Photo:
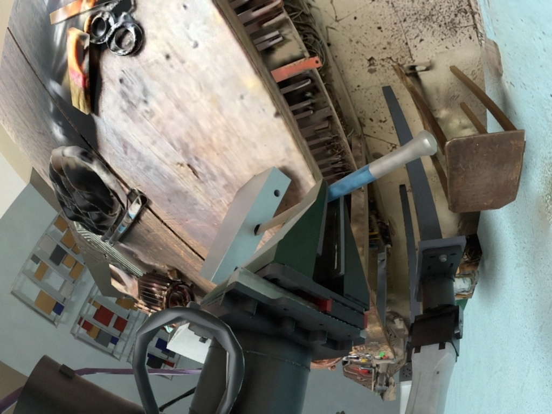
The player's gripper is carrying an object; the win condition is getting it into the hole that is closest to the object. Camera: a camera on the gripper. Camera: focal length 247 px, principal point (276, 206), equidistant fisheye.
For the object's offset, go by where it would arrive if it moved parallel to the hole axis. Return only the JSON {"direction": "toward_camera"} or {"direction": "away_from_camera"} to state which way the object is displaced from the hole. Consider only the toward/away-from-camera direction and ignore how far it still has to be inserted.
{"direction": "toward_camera"}
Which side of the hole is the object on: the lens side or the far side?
the lens side
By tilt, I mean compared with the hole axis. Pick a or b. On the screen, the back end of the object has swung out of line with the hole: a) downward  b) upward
b
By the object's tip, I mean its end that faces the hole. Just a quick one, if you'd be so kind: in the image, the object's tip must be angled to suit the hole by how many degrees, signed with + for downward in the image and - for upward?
-10°
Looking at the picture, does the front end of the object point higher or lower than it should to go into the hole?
lower
